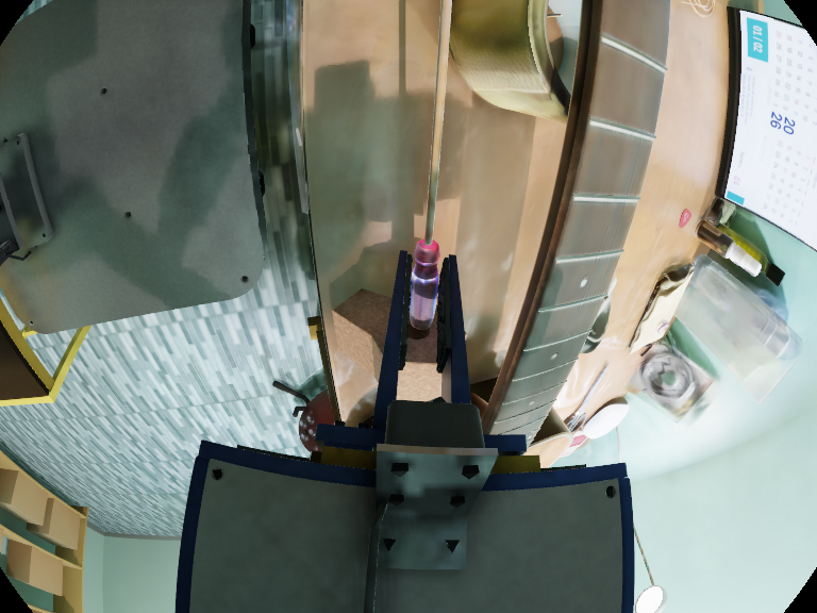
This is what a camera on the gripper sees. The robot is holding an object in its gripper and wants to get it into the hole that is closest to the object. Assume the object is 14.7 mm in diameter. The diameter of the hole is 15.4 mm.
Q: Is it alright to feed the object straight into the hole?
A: Not yet. Swing the object's tail end 7° away from the camera, pivoting on its leading end. Shift the object 2.2 mm left and 5.6 mm toward the camera. Then push it straight in.
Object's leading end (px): (420, 323)
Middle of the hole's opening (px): (416, 330)
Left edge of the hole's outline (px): (403, 329)
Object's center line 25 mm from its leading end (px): (423, 292)
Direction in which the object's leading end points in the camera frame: [-0.03, 0.70, 0.71]

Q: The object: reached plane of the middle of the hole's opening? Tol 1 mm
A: Yes
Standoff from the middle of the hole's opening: 0.7 mm
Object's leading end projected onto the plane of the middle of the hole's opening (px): (420, 324)
